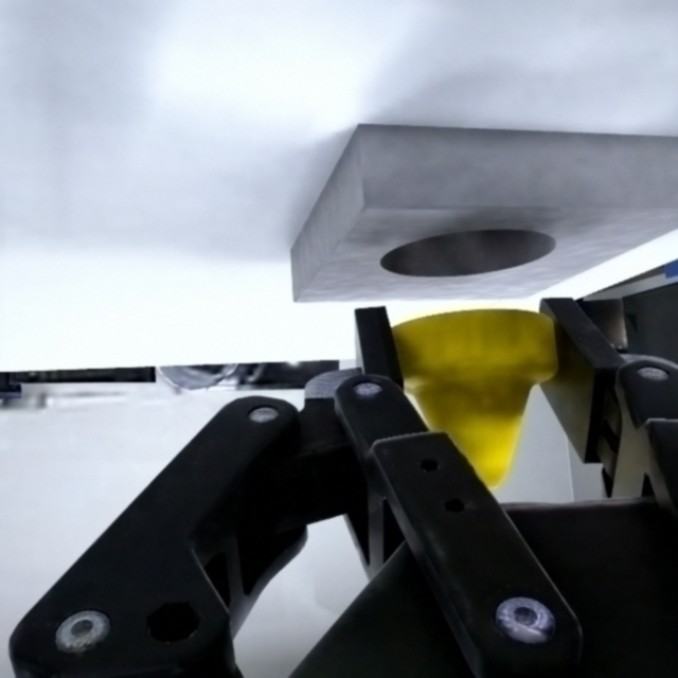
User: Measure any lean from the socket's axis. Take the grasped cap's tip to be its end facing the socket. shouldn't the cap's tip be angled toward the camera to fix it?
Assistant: yes

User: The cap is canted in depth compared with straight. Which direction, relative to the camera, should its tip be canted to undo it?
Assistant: Toward the camera

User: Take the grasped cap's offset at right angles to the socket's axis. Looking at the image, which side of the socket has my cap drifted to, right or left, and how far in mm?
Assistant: Left, 1.7 mm

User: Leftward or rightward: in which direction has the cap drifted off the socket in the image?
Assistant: Leftward
